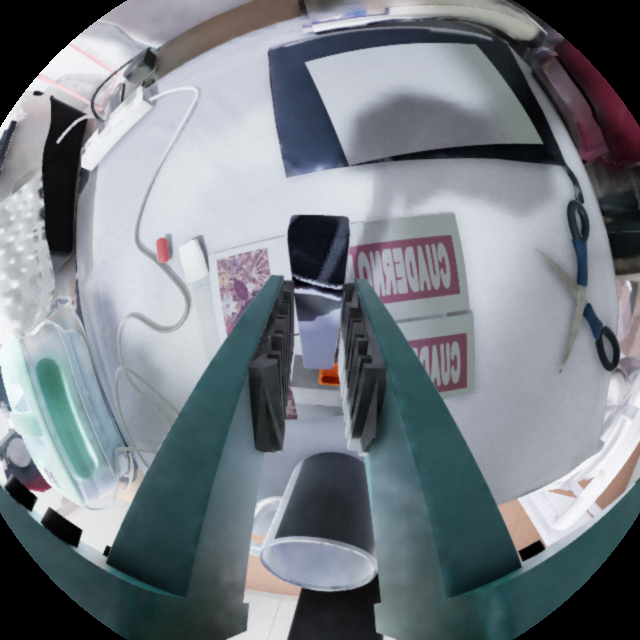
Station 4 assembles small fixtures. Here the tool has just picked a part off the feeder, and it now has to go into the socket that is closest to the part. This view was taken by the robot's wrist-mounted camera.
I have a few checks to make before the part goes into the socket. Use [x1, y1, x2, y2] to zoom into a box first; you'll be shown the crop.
[240, 270, 370, 400]
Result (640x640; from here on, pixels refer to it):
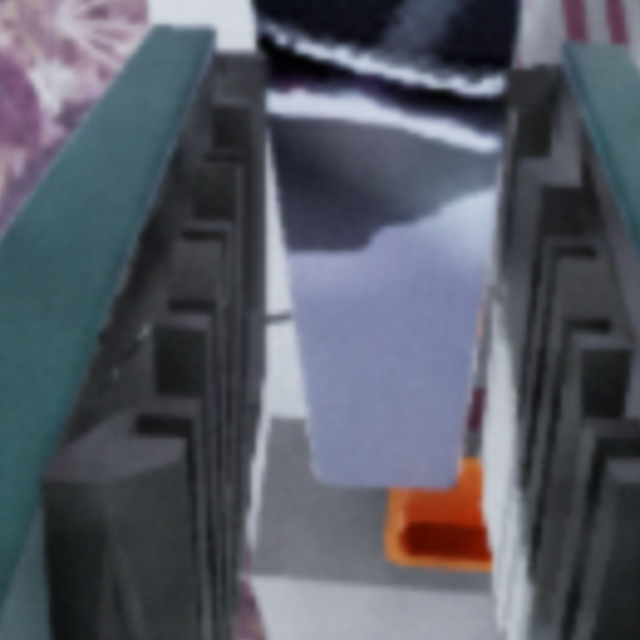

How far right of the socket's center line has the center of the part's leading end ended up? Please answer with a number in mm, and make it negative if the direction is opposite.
-11

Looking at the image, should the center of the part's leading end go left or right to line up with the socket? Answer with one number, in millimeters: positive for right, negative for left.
11

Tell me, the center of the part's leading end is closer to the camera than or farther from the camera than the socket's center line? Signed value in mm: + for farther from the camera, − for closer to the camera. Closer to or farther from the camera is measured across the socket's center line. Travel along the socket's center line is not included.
1
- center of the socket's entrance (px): (476, 513)
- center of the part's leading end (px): (388, 448)
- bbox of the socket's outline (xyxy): [398, 461, 551, 565]
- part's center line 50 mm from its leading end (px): (388, 206)
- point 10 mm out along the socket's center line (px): (482, 485)
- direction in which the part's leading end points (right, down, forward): [0.00, 0.51, 0.86]
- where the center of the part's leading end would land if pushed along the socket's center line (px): (386, 497)
